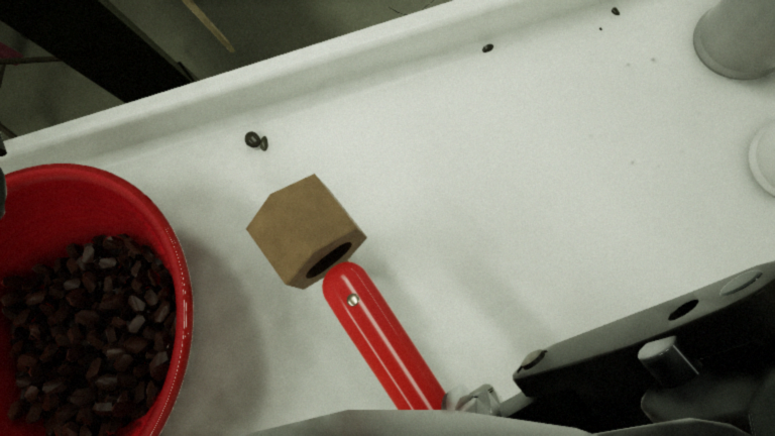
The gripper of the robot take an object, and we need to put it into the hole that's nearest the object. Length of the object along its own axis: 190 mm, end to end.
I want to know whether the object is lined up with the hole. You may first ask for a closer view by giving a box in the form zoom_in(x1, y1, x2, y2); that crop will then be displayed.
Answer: zoom_in(270, 210, 480, 420)
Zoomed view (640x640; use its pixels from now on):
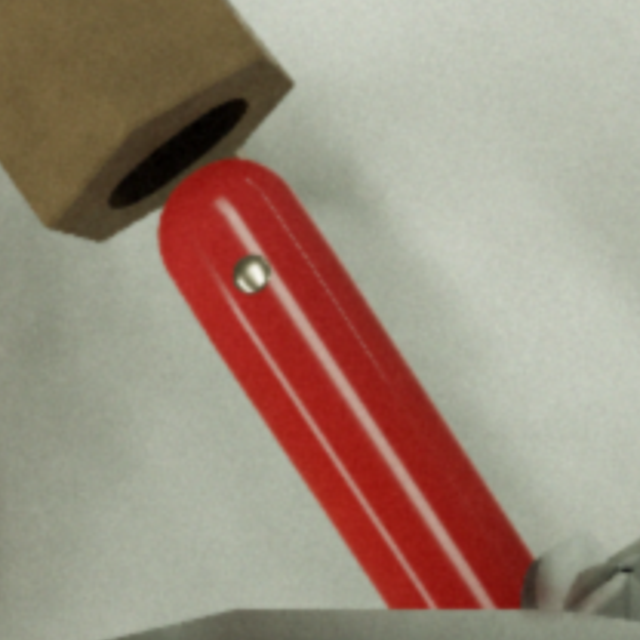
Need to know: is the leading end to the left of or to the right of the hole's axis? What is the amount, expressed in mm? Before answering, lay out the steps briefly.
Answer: Leading end at (195, 176), hole at (178, 154)
Gap along the axis ≈ 4.0 mm
Pushed straight in, it lands at (176, 151)
Its miss has a component of 0.3 px to the left
Scale that way ≈ 8.26 px/mm
Offset = 0.3 / 8.26 = 0.0 mm
Answer: 0.0 mm
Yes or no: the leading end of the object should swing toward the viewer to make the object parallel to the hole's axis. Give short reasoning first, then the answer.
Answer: If it were straight, the object would be seen about 75° from end-on
It's seen about 65° from end-on
Its tail end leans 75 - 65 = 10° toward the viewer, so its leading end points away from the viewer
Answer: Yes
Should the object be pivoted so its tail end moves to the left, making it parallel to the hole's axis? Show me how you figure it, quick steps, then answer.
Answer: Leading end at (195, 176)
50 mm back along its center line: (429, 535)
If it were straight, that would be at (455, 522)
The difference has a component of 28.2 px to the left
At about 9.34 px/mm, that's 28.2 / 9.34 = 3.0 mm
Its tail end leans asin(3.0 / 50) = 3° that way, so its leading end points to the right
Answer: No
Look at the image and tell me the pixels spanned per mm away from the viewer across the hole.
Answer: 2.3
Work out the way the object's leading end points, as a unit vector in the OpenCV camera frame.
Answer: [-0.55, -0.71, 0.44]
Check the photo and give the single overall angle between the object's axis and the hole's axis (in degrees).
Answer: 10°
